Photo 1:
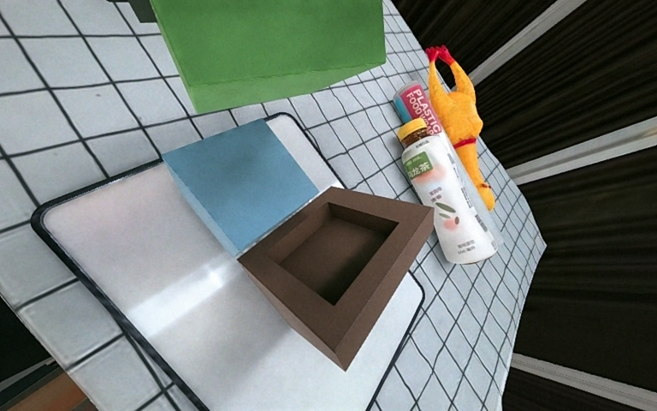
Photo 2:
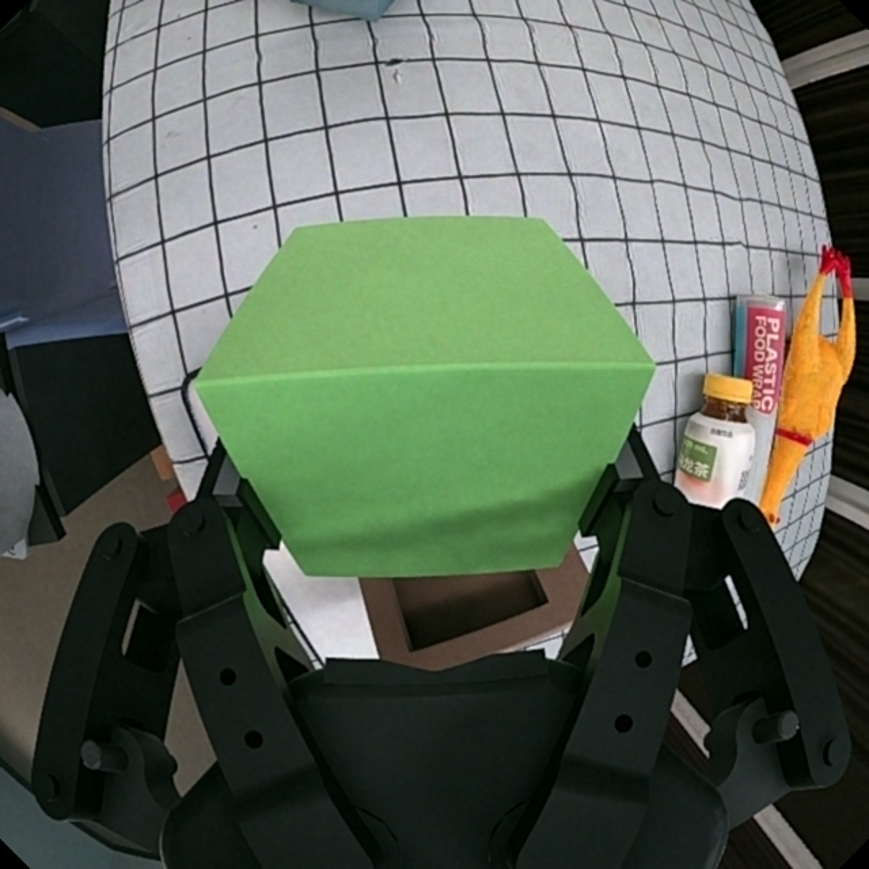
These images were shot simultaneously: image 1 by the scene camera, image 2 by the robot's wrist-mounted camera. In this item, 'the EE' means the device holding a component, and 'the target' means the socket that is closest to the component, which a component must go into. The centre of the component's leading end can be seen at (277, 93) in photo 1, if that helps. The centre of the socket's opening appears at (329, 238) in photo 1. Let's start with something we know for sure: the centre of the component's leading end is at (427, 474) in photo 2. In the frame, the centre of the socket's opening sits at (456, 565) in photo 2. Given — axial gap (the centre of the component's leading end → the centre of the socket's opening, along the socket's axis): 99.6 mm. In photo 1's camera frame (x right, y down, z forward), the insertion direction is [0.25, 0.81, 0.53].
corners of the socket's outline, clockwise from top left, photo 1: (263, 253), (326, 201), (399, 222), (333, 306)
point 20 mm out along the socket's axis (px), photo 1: (322, 218)
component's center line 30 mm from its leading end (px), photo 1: (254, 11)
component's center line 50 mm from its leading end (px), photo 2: (422, 343)
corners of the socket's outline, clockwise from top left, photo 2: (373, 528), (496, 486), (549, 602), (409, 653)
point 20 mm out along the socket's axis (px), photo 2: (453, 552)
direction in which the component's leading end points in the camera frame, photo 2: [0.01, 0.68, 0.74]
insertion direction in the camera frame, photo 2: [0.12, 0.61, 0.79]
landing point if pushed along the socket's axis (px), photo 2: (453, 572)
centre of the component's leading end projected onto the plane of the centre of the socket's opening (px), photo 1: (329, 242)
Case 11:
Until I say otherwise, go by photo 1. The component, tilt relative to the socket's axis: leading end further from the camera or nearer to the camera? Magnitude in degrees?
nearer, 6.7°
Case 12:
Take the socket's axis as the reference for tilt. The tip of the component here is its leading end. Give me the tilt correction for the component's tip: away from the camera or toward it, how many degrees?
Away from the camera, 6.7°
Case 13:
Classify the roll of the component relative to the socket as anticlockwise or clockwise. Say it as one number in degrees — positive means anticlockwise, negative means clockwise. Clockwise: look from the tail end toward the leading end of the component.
-14.7
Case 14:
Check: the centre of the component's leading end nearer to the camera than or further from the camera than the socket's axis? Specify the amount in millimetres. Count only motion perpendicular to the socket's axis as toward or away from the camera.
nearer, 4.0 mm
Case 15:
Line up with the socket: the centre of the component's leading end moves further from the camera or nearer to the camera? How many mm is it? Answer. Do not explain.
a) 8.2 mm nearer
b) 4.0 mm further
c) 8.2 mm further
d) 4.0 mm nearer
b
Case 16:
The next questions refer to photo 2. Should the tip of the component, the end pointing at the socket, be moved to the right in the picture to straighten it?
Yes
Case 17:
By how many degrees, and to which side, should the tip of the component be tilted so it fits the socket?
7.0° to the right
